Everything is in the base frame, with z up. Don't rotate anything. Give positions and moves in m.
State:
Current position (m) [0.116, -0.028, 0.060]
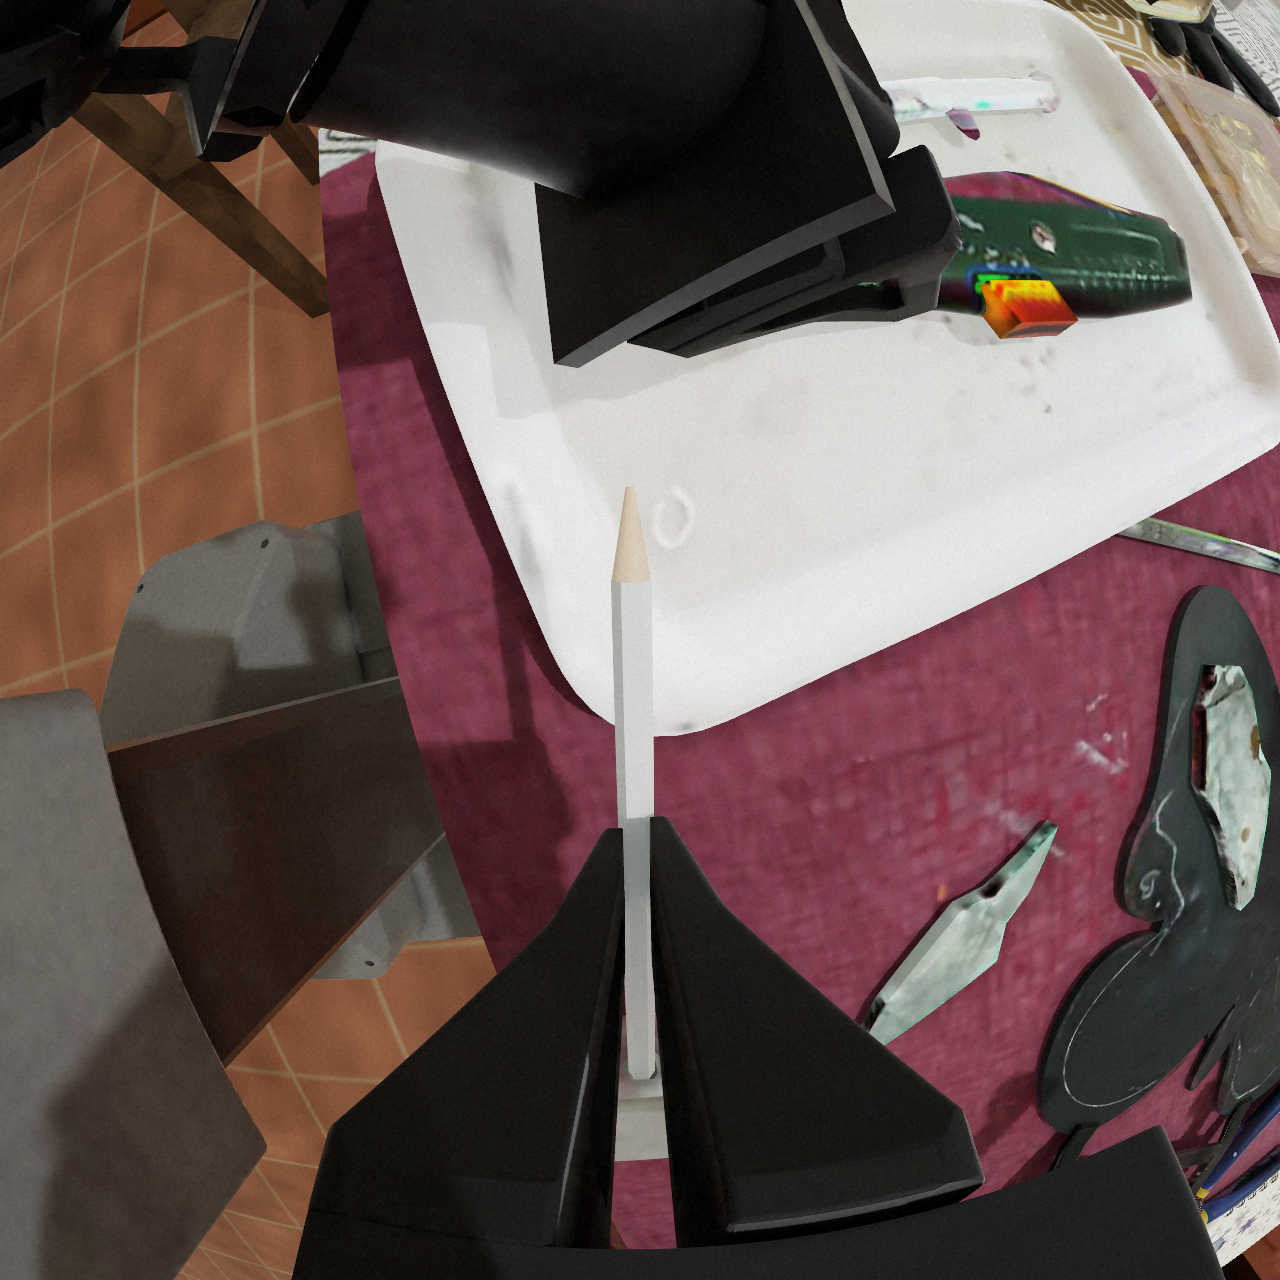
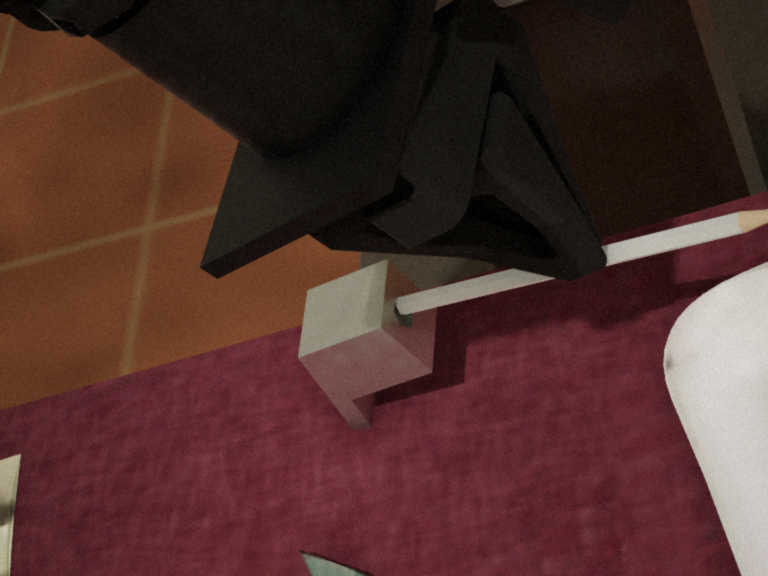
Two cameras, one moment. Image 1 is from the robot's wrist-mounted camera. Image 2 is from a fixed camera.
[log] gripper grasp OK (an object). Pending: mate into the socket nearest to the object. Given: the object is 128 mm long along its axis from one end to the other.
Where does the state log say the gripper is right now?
[0.116, -0.028, 0.060]

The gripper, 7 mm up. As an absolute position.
[0.116, -0.028, 0.067]
